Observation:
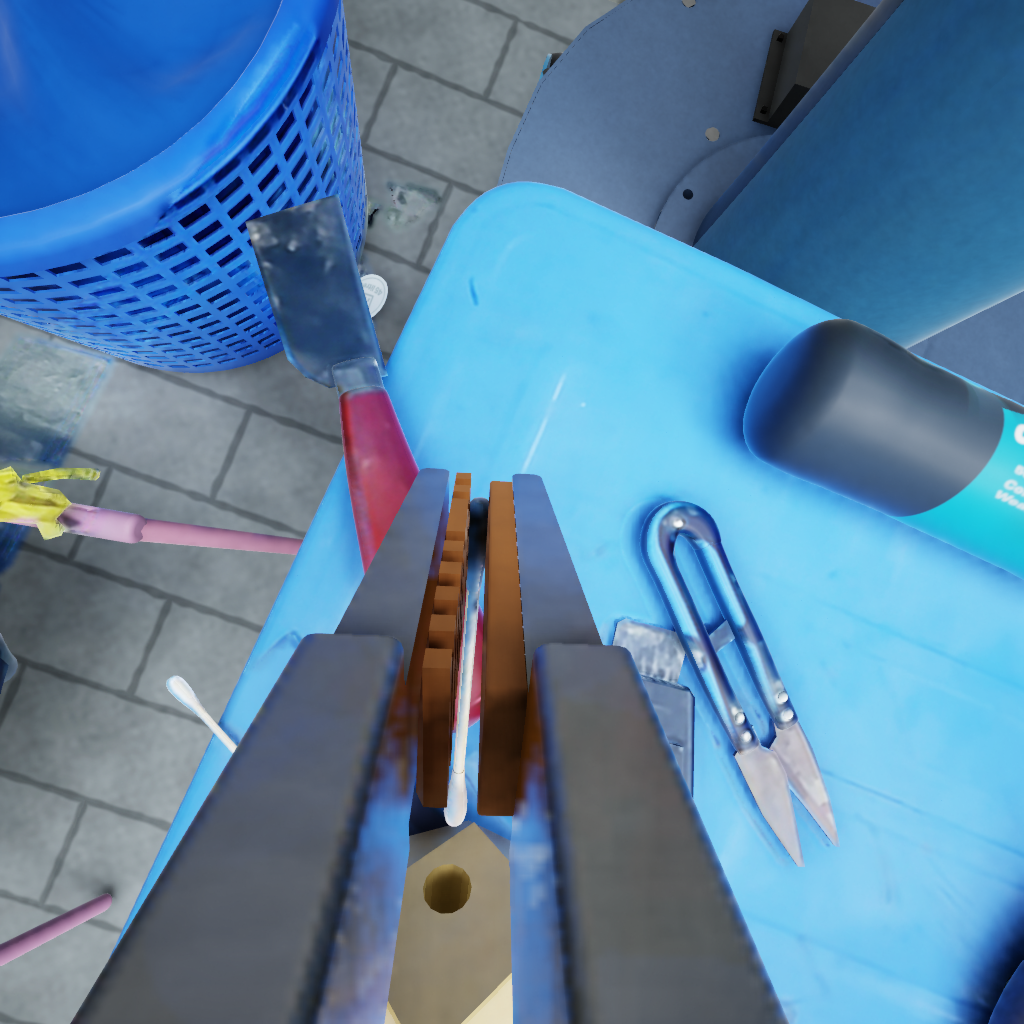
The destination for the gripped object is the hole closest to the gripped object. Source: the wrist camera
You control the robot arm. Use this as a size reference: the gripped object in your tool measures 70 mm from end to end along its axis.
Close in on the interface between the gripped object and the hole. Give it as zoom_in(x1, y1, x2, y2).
zoom_in(250, 630, 600, 980)
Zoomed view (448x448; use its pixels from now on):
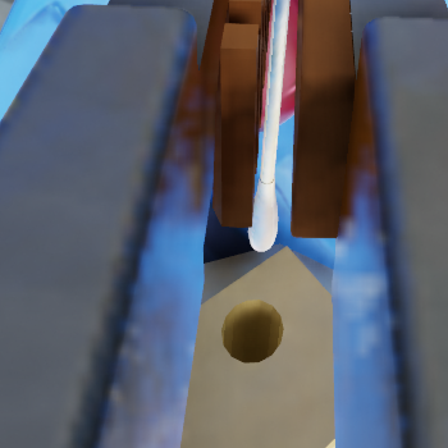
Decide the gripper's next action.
Tilt the gripped object's rear end 7° farther from the camera, pivoting on its leading end. Then slide it straight in.
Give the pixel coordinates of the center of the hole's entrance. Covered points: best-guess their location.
(252, 330)
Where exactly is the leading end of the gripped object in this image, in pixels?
(261, 244)
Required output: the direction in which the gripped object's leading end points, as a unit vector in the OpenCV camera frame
[-0.10, 0.91, 0.41]
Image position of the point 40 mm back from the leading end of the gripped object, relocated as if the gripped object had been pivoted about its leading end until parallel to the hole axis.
(281, 20)
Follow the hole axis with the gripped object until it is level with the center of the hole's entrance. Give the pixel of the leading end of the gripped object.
(253, 340)
